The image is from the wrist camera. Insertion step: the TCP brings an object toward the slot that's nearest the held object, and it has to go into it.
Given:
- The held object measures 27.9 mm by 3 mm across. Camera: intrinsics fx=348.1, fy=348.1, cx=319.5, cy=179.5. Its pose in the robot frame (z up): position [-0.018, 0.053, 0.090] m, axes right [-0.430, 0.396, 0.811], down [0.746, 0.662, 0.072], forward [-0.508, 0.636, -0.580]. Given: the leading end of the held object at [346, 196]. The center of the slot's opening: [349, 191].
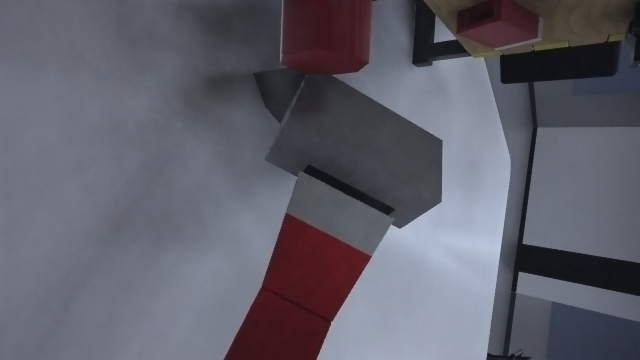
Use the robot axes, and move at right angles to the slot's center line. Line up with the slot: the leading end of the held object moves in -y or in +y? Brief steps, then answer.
Move right ≈ 0.6 mm, along [-0.20, 0.48, 0.85]
Move away from the camera ≈ 7.0 mm, along [0.11, 0.88, -0.47]
y: 0.6 × 0.48 + 7.0 × 0.88 = 6.4 mm
So: +y

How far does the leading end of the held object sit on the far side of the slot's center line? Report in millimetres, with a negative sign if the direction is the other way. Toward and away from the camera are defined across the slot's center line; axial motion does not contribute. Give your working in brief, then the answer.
Leading end at [346, 196], slot at [349, 191]
Gap along the axis ≈ 7.4 mm
Pushed straight in, it lands at [351, 175]
Its miss has a component of 15.5 px towards the camera
Scale that way ≈ 2.23 px/mm
Offset = 15.5 / 2.23 = 7.0 mm
So: -7.0

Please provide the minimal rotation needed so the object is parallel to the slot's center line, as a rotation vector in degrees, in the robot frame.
[2, -16, -6]

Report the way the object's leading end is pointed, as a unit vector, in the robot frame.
[-0.99, -0.11, 0.04]

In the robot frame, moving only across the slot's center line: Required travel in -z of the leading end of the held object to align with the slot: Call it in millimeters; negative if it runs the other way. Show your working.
Move right ≈ 0.6 mm, along [-0.20, 0.48, 0.85]
Move away from the camera ≈ 7.0 mm, along [0.11, 0.88, -0.47]
z: 0.6 × 0.85 + 7.0 × -0.47 = -2.8 mm
So: 2.8

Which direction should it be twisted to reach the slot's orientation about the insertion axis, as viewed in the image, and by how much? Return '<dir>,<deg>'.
clockwise,10

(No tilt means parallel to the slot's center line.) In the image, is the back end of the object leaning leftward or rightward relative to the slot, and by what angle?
Leftward, 11°

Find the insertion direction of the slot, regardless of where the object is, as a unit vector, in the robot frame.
[-0.97, 0.00, -0.23]

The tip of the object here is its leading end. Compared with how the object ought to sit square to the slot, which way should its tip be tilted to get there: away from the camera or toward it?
Away from the camera

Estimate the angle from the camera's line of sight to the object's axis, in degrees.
67

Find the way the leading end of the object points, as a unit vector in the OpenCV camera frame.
[0.42, -0.81, 0.41]

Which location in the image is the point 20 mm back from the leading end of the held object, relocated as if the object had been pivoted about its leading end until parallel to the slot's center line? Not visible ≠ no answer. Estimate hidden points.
[330, 263]
